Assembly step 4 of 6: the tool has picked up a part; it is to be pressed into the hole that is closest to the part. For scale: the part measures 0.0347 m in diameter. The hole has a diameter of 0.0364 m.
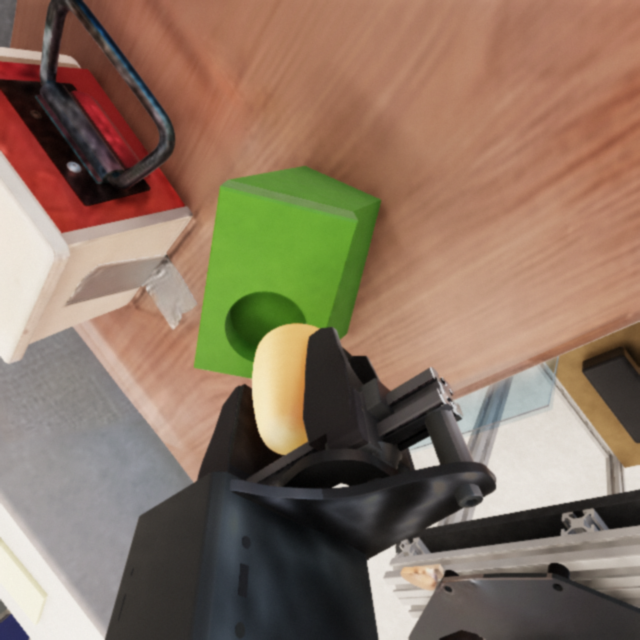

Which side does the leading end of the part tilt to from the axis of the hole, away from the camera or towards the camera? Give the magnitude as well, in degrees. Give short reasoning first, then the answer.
Leading end at [300, 361]
30 mm back along its center line: [290, 413]
If it were straight, that would be at [300, 409]
The difference has a component of 4.9 px away from the camera
At about 2.49 px/mm, that's 4.9 / 2.49 = 2.0 mm
Its rear end leans asin(2.0 / 30) = 4° that way, so its leading end points towards the camera
=> towards, 4°
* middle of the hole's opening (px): [266, 329]
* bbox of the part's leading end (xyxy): [256, 322, 344, 396]
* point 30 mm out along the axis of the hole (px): [260, 364]
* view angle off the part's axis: 35°
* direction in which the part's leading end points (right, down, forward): [0.06, -0.48, 0.88]
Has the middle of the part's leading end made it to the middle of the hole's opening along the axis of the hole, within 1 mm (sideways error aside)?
no
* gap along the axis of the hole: 26.5 mm
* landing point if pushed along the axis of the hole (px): [300, 330]
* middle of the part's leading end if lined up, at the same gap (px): [261, 360]
